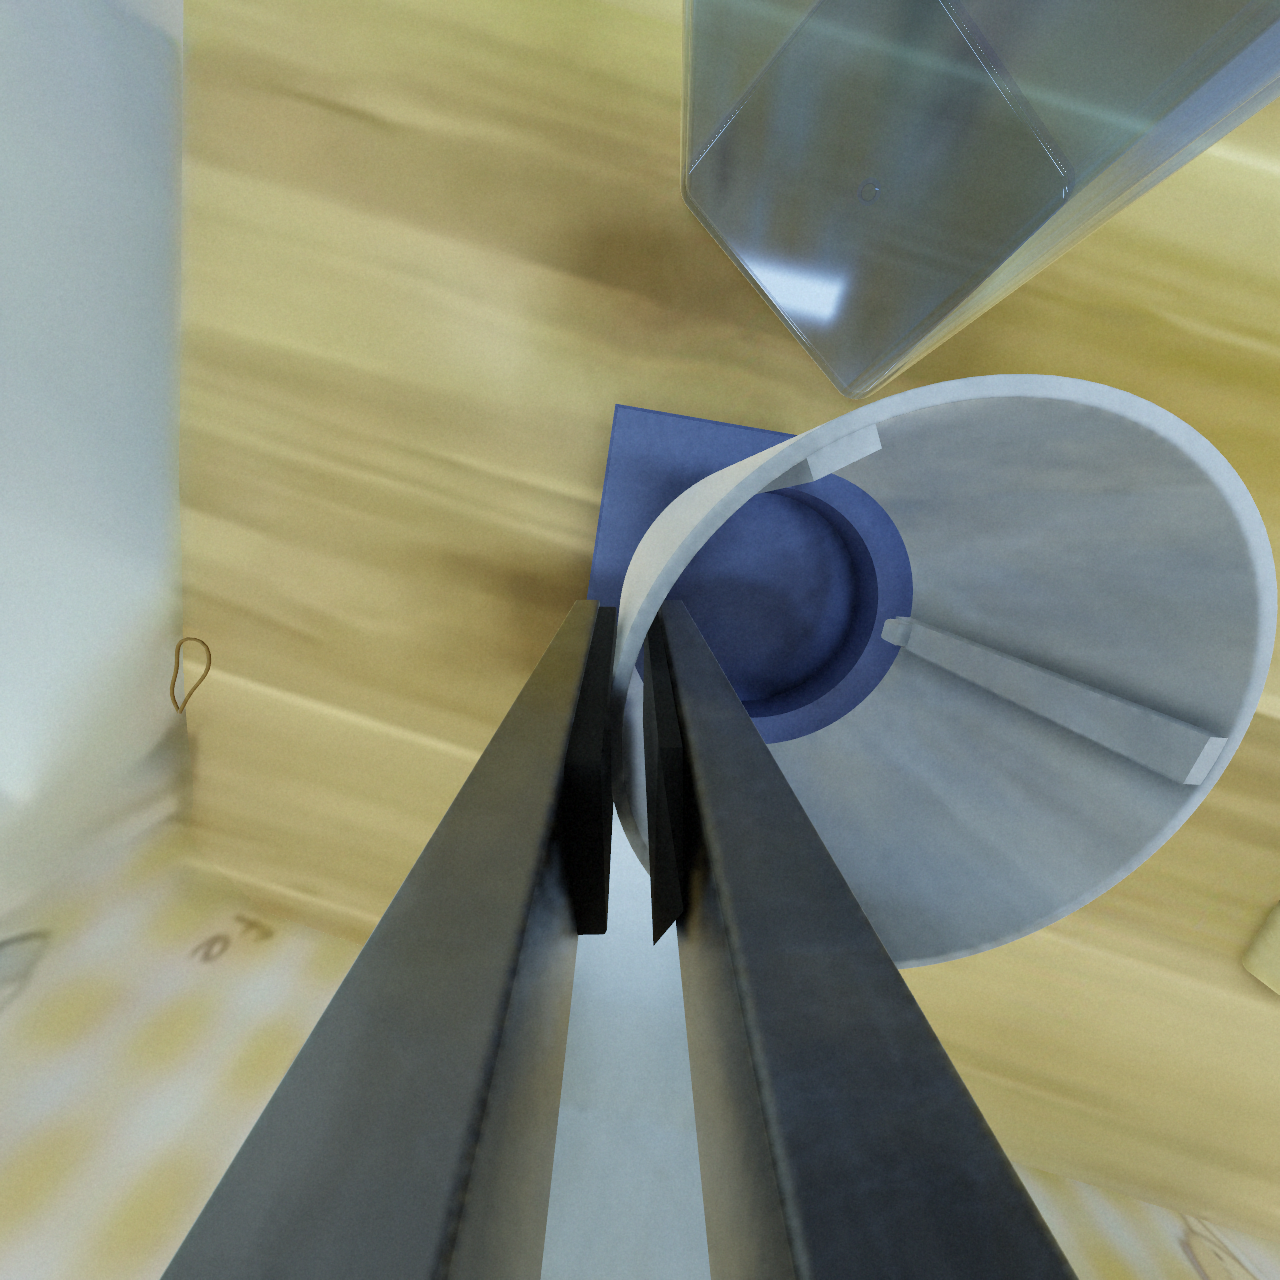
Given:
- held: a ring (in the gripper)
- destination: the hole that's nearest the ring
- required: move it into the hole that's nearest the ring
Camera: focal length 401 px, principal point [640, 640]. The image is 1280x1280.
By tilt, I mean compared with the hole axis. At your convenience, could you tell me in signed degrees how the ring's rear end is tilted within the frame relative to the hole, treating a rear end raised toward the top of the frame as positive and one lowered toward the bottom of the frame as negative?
-4°
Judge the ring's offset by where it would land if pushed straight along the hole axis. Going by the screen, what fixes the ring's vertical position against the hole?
Bring it lower
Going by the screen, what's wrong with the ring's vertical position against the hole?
It's high
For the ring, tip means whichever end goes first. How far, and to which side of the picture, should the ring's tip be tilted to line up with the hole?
6° to the right
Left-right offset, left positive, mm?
3.6 mm
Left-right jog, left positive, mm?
-3.6 mm
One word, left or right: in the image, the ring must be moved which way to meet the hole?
right
